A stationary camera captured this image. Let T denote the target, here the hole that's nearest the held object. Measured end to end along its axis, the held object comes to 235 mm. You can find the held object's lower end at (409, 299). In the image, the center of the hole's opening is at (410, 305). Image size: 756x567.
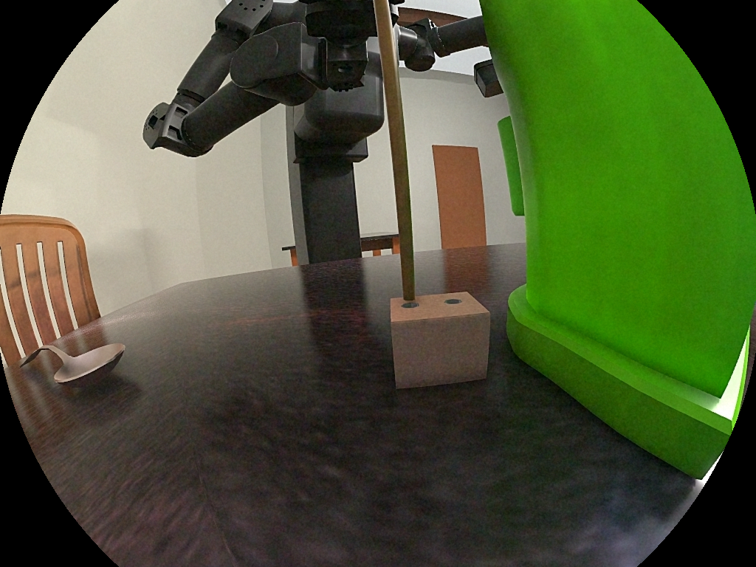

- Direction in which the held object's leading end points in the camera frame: [0.08, 0.97, 0.21]
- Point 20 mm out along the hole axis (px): (406, 248)
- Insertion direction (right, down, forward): [0.09, 0.97, 0.21]
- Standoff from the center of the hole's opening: 0.9 mm
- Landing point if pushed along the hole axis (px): (409, 301)
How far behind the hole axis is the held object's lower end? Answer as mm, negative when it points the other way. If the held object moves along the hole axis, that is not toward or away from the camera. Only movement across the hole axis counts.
+5.1
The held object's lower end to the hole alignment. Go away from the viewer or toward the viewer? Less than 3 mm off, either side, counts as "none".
Toward
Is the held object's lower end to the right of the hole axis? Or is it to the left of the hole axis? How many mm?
0.1 mm left
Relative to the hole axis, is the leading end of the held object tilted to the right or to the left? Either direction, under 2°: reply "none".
none
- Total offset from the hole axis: 5.1 mm
